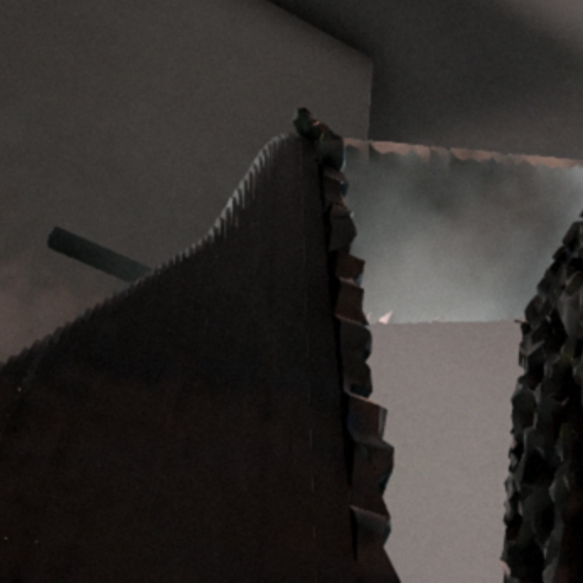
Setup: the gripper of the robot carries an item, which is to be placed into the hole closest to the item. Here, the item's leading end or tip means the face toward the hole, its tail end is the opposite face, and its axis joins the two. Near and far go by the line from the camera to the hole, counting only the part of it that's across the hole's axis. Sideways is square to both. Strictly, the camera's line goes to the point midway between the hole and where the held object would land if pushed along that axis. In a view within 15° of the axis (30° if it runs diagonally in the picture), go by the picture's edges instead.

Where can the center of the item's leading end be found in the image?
(394, 320)

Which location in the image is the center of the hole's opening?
(177, 291)

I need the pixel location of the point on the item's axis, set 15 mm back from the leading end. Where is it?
(457, 196)

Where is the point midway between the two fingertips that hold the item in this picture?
(432, 231)

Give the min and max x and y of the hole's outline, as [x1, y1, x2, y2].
[45, 224, 296, 354]

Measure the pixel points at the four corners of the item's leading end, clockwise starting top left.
(247, 316), (515, 312), (523, 323), (253, 329)

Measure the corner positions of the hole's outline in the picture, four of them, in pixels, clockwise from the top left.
(52, 224), (296, 332), (294, 354), (45, 246)

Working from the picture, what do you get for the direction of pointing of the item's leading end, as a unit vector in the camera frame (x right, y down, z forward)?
[-0.39, 0.78, 0.49]

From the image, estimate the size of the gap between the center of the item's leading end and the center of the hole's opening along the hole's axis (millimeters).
32.1

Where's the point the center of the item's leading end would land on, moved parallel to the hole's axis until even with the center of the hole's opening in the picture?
(226, 480)

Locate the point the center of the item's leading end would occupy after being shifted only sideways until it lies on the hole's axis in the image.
(323, 121)

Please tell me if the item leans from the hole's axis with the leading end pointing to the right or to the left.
Right

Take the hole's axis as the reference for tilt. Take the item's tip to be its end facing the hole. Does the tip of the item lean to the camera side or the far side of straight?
It leans to the camera side, by 3°.

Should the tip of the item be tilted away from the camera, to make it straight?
Yes

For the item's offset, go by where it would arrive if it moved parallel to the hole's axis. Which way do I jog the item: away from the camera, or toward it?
away

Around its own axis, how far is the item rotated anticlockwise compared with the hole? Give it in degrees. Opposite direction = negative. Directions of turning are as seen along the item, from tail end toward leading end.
22

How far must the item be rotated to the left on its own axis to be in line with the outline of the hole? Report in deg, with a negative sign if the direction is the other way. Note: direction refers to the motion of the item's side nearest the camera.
22

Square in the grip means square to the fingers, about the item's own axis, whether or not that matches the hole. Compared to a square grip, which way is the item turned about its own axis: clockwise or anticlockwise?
Anticlockwise
